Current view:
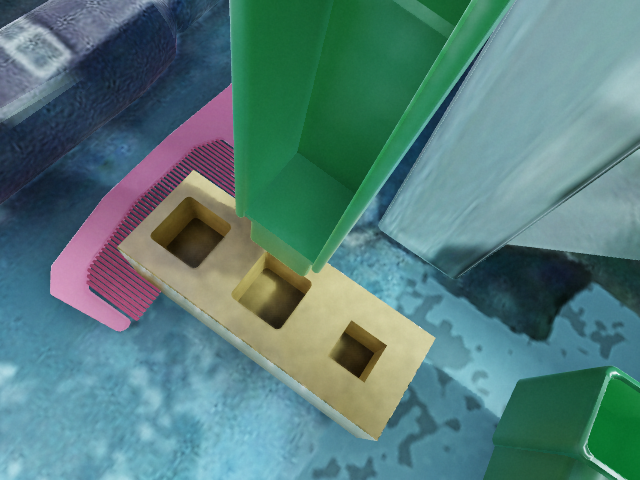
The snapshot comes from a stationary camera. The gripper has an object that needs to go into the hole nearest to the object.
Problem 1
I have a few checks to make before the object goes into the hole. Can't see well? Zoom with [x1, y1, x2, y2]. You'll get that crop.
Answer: [110, 0, 470, 360]
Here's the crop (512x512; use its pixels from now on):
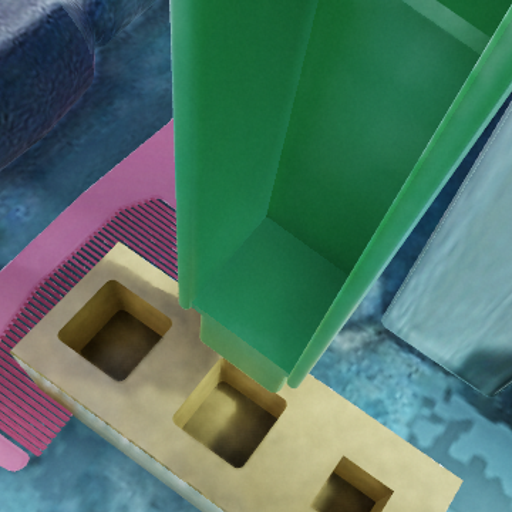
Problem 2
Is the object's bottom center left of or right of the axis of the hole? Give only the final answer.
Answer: Right
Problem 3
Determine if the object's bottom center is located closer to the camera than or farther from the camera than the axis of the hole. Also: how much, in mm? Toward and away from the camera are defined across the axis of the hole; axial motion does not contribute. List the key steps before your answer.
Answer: Bottom at [264, 332], hole at [230, 411]
Gap along the axis ≈ 23.1 mm
Pushed straight in, it lands at [256, 375]
Its miss has a component of 38.8 px farther from the camera
Scale that way ≈ 4.65 px/mm
Offset = 38.8 / 4.65 = 8.3 mm
Answer: Farther, 8.3 mm
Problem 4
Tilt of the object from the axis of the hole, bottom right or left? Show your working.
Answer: Bottom at [264, 332]
50 mm back along its center line: [322, 172]
If it were straight, that would be at [299, 141]
The difference has a component of 26.1 px right
At about 9.88 px/mm, that's 26.1 / 9.88 = 2.6 mm
Its upper end leans asin(2.6 / 50) = 3° that way, so its bottom points left
Answer: Left
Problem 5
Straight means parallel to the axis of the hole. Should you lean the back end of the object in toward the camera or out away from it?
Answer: away
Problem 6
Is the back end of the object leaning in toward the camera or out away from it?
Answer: toward
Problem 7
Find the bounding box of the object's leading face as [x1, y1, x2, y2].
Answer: [195, 270, 329, 398]
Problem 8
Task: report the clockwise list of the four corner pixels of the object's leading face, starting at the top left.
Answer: [254, 270], [329, 325], [274, 398], [195, 339]
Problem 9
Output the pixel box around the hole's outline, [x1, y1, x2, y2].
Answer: [169, 355, 290, 471]
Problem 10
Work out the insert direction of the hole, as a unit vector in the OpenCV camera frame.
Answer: [-0.12, 0.38, 0.92]
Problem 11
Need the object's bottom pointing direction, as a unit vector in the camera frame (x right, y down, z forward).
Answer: [-0.17, 0.31, 0.94]
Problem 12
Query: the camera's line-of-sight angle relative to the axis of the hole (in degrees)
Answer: 16 deg
